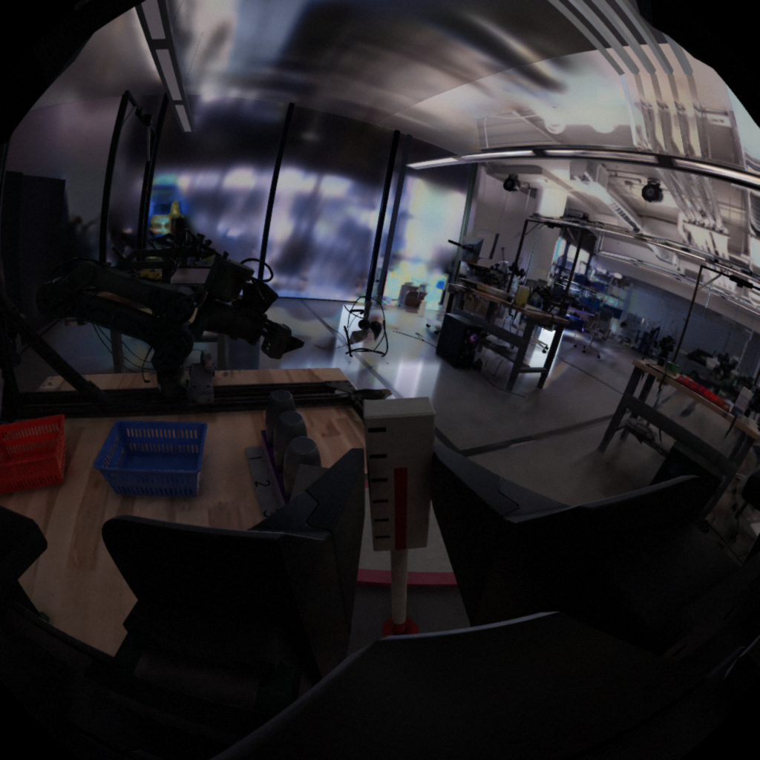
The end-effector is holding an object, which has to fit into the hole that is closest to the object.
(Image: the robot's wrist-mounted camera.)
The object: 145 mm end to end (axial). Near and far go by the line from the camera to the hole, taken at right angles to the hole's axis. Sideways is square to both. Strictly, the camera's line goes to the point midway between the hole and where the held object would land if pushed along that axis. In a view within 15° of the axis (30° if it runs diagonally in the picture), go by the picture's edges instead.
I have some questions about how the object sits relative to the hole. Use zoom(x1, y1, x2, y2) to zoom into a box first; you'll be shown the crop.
zoom(350, 570, 450, 670)
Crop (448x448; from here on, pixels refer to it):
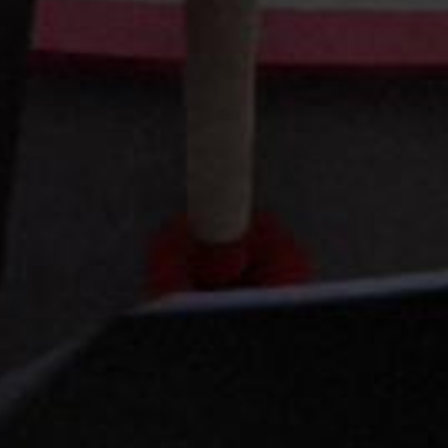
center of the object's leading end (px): (218, 273)
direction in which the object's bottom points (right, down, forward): [0.04, 0.92, 0.38]
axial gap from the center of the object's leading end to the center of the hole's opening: 6.8 mm
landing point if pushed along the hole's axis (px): (206, 291)

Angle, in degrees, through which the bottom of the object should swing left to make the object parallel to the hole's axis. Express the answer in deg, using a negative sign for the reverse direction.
12

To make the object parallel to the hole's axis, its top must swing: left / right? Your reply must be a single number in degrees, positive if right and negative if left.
12

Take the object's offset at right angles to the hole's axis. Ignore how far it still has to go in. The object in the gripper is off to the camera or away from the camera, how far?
To the camera, 4.3 mm.

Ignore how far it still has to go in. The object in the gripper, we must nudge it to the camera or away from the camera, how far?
Away from the camera, 4.3 mm.
